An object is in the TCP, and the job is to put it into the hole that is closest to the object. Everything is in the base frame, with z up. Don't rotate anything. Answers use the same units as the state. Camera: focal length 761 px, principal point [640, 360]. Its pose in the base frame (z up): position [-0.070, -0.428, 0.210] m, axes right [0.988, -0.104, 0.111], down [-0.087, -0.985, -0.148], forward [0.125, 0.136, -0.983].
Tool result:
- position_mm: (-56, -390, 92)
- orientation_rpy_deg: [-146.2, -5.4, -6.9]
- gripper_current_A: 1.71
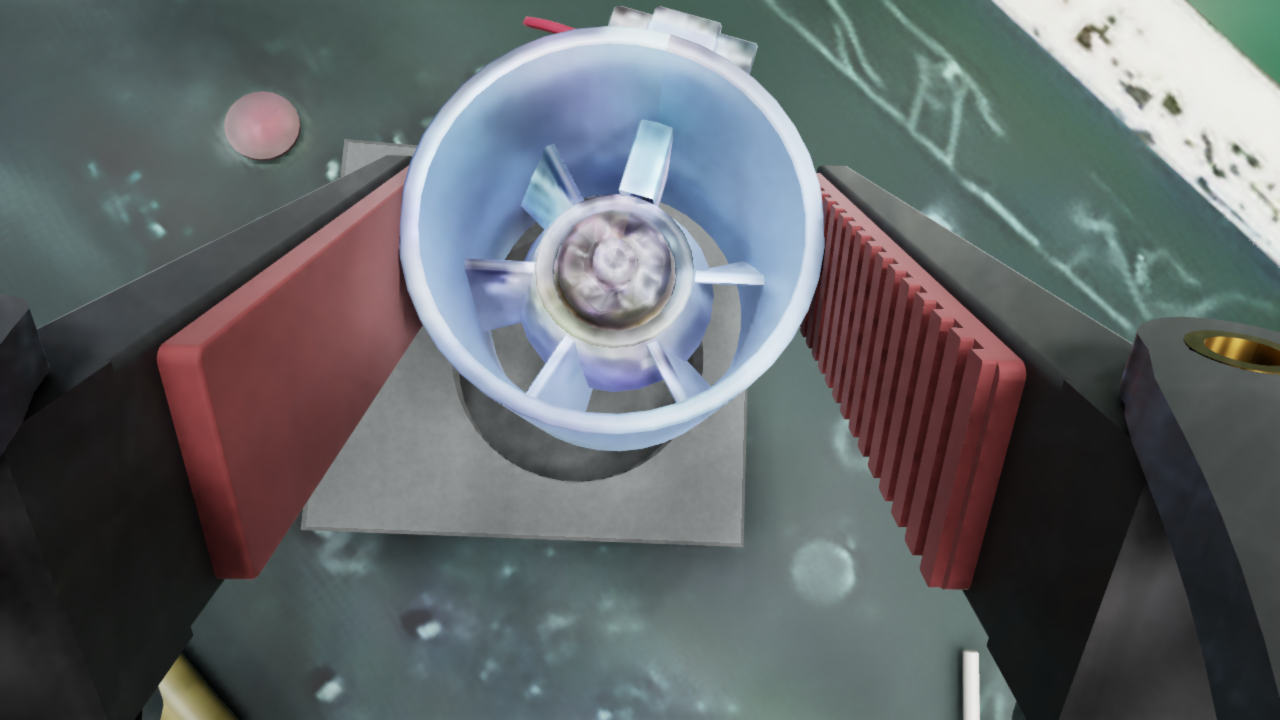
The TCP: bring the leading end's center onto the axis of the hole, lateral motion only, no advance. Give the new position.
(-63, -393, 92)
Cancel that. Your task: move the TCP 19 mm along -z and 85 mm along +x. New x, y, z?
(29, -390, 73)
